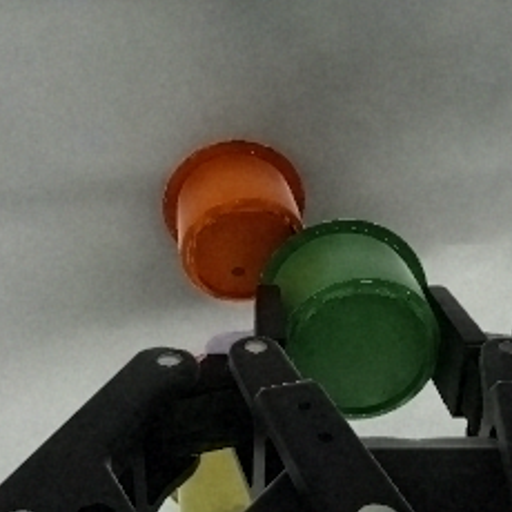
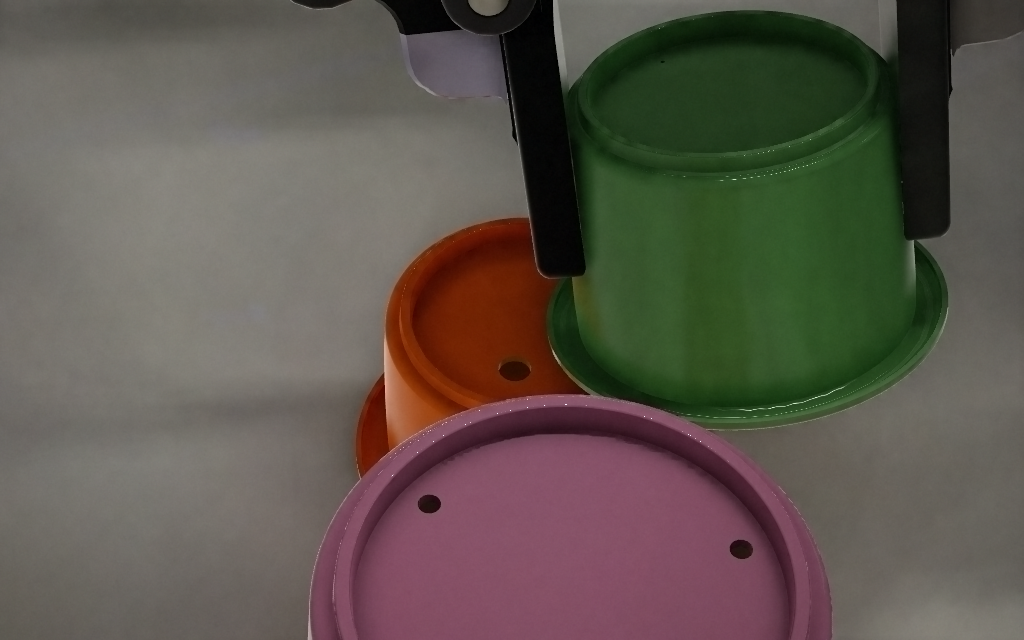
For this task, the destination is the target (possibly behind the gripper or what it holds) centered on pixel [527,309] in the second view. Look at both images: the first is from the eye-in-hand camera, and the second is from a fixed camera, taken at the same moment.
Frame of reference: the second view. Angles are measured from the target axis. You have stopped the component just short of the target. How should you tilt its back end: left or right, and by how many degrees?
Right, 9°

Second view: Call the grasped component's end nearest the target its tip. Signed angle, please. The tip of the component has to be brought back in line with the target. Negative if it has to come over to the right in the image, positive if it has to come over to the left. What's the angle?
9°

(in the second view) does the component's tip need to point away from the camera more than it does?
yes

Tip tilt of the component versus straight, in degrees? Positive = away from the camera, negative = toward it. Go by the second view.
-15°

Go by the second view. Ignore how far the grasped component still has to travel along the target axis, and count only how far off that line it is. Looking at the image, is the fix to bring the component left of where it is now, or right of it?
The fix is to bring it left.

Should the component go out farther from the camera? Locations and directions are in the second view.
Yes

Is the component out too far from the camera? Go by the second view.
No

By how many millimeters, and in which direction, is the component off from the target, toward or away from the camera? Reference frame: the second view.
7 mm toward the camera
